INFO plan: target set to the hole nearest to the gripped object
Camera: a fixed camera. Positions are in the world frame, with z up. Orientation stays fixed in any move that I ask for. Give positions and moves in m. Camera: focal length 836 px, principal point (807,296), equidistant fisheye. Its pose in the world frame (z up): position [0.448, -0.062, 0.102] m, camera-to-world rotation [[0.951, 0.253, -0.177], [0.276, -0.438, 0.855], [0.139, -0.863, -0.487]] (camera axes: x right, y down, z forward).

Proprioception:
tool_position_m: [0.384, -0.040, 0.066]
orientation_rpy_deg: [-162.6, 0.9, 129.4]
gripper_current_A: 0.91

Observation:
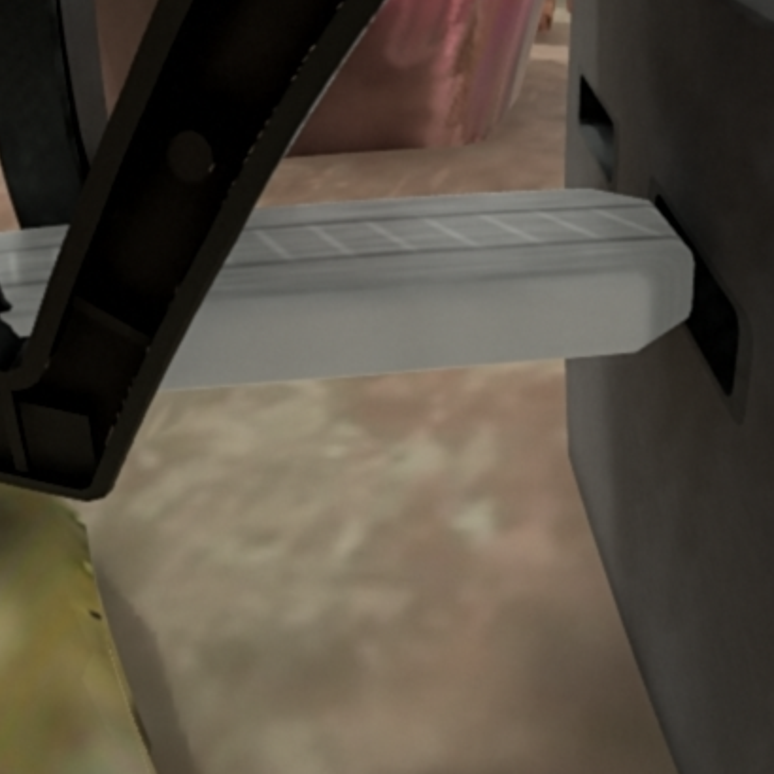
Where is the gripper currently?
[0.384, -0.040, 0.066]
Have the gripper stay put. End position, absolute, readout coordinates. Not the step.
[0.384, -0.040, 0.066]
